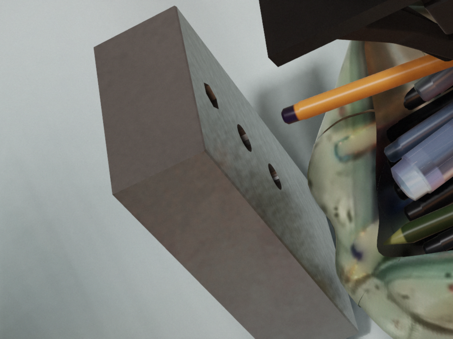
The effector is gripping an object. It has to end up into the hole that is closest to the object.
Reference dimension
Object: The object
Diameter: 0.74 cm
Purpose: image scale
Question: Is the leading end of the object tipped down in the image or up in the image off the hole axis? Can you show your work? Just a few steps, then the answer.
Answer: Leading end at x=283, y=117
50 mm back along its center line: x=405, y=73
If it were straight, that would be at x=401, y=61
The difference has a component of 12.4 px down in the image
At about 2.65 px/mm, that's 12.4 / 2.65 = 4.7 mm
Its back end leans asin(4.7 / 50) = 5° that way, so its leading end points up in the image
So: up

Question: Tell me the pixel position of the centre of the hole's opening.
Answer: x=244, y=137

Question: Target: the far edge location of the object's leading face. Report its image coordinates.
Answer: x=285, y=116

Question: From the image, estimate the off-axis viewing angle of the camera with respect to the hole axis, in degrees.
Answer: 77 deg

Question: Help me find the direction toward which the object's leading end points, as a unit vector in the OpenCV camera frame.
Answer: [-0.90, 0.32, 0.28]

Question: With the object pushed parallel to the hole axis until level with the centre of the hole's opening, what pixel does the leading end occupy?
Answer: x=243, y=136
